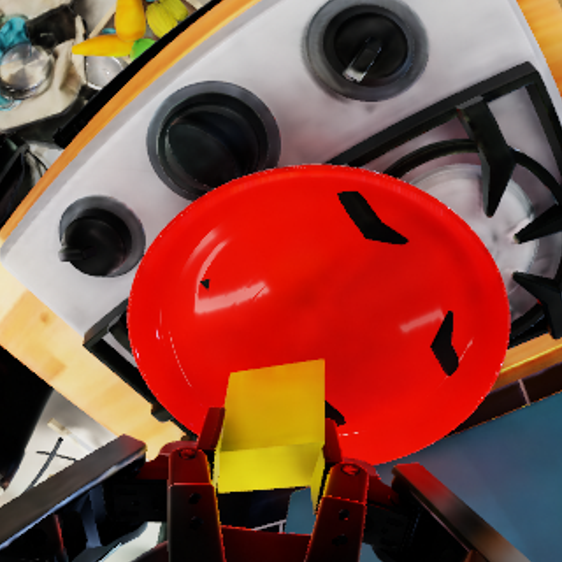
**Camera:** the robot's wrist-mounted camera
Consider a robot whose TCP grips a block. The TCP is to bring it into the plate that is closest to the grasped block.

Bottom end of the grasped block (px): (273, 389)
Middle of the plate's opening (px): (318, 357)
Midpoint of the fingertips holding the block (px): (269, 432)
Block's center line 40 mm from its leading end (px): (266, 469)
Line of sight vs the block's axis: 47°
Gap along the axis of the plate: 27.9 mm
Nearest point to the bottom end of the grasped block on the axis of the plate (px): (317, 400)
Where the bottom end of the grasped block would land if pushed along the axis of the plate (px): (278, 347)
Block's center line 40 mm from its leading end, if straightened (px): (264, 467)
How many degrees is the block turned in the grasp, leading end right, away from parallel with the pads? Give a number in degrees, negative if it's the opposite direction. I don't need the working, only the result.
0
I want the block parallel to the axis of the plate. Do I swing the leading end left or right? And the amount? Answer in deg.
Right, 1°
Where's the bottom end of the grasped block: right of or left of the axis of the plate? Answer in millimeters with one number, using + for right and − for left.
-18.8
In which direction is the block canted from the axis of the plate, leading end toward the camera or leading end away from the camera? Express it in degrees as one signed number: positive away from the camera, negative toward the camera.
-2
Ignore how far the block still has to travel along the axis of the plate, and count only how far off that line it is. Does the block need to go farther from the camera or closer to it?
Farther from the camera, by 4.5 mm.
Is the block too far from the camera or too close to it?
Too close to the camera, by 4.5 mm.
